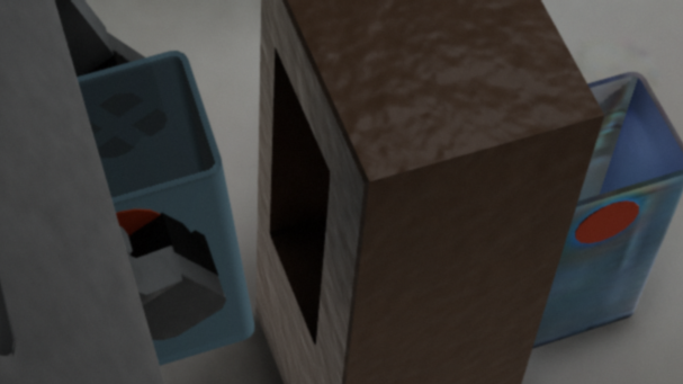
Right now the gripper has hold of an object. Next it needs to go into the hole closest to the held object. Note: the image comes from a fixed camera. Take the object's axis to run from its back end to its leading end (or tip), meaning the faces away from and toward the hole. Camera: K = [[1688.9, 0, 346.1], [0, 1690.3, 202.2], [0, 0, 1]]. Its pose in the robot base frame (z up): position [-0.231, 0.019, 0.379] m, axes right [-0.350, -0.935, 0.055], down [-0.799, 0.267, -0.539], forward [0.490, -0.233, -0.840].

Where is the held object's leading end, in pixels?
(223, 201)

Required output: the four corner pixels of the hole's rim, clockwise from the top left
(275, 46), (330, 172), (316, 348), (269, 234)

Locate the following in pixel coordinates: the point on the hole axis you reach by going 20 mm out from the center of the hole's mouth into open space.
(204, 233)

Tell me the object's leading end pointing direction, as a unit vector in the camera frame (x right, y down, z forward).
[0.95, -0.28, 0.12]

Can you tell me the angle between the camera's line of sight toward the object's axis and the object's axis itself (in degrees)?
87.1 deg

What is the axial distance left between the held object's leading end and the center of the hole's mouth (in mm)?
13.9 mm

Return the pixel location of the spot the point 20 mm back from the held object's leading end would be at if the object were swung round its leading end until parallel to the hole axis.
(129, 227)

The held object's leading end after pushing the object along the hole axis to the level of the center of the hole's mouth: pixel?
(287, 183)

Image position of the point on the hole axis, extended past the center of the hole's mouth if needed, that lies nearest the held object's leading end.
(232, 225)

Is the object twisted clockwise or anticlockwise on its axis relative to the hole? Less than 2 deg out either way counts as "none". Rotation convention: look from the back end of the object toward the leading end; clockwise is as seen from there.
none

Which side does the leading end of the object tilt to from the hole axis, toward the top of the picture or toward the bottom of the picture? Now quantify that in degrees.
up, 0.6 deg

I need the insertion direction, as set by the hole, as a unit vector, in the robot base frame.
[0.00, -1.00, 0.00]

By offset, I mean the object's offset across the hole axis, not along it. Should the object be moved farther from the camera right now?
No

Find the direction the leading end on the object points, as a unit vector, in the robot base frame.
[-0.05, -0.99, 0.10]

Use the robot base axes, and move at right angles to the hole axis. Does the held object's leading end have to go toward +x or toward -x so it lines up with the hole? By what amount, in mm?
-x, 5.9 mm

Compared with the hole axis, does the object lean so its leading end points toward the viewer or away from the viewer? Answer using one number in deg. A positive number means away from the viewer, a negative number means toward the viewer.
-6.5

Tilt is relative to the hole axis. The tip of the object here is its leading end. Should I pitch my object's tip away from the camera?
Yes.
